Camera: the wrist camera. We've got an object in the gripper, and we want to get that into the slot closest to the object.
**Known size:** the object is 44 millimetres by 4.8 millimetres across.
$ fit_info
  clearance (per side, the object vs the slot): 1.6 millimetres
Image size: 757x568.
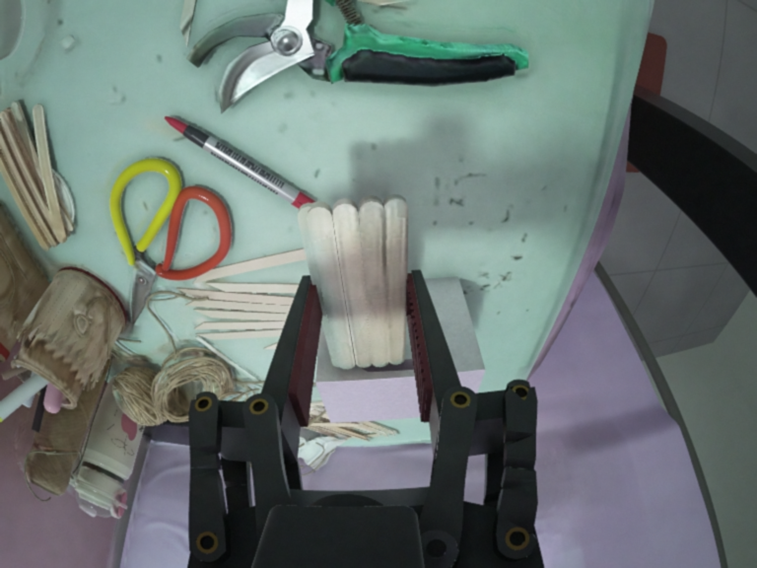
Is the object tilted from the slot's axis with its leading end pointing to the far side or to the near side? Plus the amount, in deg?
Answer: 1 degree to the far side

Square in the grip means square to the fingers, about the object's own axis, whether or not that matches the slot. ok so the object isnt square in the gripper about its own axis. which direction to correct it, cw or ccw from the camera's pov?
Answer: cw

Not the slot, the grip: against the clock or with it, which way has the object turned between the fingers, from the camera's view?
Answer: against

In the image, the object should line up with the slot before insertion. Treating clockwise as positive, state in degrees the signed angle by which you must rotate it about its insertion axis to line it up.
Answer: +2°

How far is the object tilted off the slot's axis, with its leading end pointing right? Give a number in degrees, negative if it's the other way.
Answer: 0

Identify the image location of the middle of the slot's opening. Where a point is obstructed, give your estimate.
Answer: (400, 365)

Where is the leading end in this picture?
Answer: (369, 364)

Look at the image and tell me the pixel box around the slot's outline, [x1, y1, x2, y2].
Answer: [361, 357, 438, 371]

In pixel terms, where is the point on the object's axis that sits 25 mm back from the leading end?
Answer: (366, 340)

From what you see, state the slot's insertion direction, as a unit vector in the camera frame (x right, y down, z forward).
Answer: [0.05, 0.73, 0.69]

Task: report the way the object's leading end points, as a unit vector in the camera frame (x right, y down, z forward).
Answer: [0.04, 0.71, 0.70]

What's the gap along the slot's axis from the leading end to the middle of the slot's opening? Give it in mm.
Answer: 2 mm

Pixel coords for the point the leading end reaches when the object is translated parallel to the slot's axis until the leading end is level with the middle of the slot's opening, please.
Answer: (369, 366)

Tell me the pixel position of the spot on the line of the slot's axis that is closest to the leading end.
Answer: (400, 363)
